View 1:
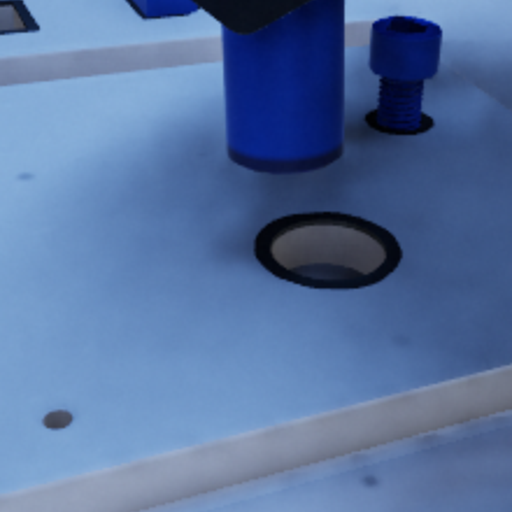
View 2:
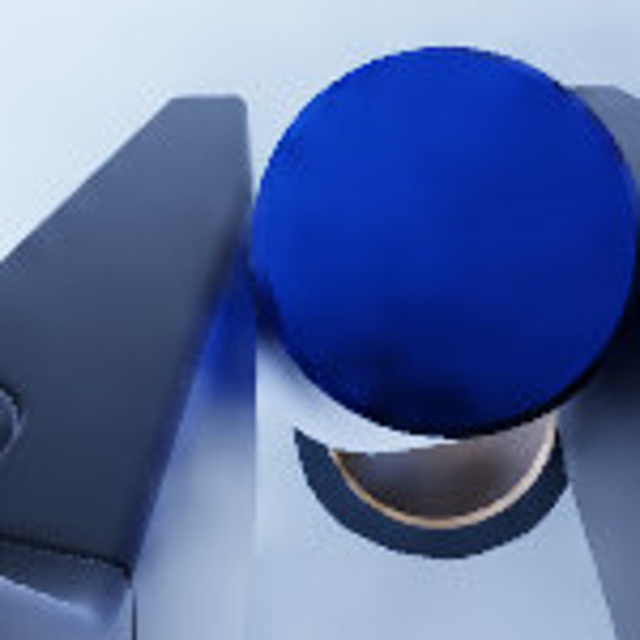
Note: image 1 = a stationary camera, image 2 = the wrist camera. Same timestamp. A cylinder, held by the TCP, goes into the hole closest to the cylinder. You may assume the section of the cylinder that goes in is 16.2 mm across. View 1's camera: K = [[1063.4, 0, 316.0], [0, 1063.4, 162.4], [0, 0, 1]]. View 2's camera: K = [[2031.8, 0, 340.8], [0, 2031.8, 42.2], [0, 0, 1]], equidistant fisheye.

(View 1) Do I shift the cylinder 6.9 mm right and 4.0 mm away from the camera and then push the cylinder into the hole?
No. Tilt the cylinder's tail end 3.4° right and 4.5° towards the camera, pivoting on its leading end. Then make that move, and slide it straight in.
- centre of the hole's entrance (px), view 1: (328, 248)
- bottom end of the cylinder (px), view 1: (285, 152)
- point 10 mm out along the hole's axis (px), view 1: (332, 189)
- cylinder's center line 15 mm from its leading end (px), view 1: (283, 47)
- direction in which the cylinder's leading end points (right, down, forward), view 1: [0.01, 0.93, 0.38]
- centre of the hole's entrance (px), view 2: (440, 412)
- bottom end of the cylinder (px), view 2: (371, 328)
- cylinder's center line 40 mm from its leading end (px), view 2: (426, 261)
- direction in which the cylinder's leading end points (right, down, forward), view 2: [-0.05, 0.21, 0.98]
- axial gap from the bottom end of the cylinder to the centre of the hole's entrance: 17.4 mm
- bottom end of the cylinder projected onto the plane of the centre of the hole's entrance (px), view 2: (372, 329)
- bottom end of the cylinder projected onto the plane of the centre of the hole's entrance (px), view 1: (281, 260)
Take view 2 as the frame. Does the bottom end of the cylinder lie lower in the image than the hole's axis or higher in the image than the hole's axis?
higher
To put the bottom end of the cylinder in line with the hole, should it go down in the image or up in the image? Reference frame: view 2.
down
